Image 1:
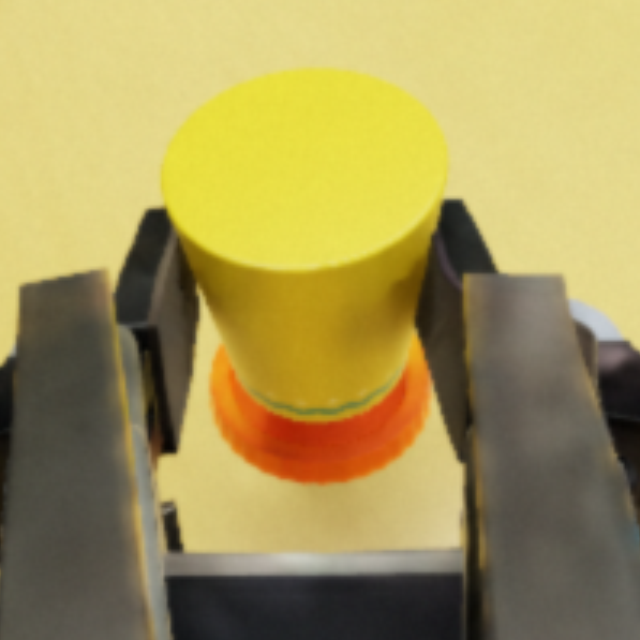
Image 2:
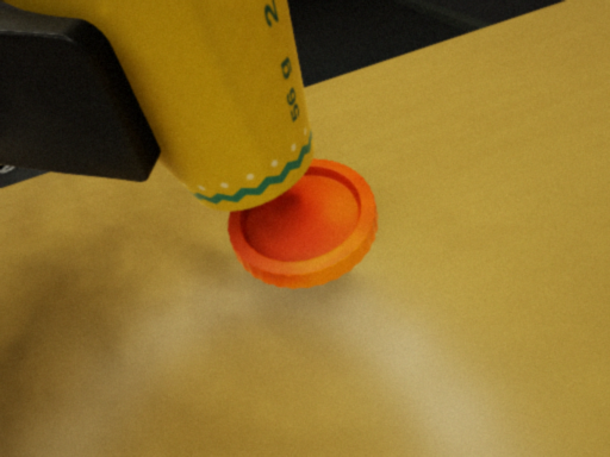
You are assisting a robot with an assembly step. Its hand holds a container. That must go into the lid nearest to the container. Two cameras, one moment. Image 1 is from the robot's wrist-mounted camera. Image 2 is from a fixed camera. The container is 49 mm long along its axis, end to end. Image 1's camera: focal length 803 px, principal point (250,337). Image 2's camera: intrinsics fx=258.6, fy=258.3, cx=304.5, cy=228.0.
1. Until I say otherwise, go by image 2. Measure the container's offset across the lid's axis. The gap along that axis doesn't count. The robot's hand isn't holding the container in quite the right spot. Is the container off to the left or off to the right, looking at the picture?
It's off to the left.
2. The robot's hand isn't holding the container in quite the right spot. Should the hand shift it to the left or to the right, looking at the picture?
It should shift it to the right.
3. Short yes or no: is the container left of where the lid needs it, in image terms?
Yes
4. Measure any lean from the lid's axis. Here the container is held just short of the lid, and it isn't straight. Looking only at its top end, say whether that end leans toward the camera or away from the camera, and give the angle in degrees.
Away from the camera, 4°
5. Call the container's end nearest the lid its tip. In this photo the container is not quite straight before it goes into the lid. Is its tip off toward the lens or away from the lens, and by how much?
Toward the lens, 4°
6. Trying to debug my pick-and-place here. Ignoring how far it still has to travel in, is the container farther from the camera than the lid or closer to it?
Farther
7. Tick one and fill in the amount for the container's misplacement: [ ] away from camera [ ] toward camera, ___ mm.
Away from camera, 3.1 mm
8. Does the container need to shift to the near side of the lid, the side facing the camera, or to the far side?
near
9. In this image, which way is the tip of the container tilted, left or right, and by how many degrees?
Right, 4 degrees
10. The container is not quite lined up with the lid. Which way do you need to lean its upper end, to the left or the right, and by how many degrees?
To the right, 4°
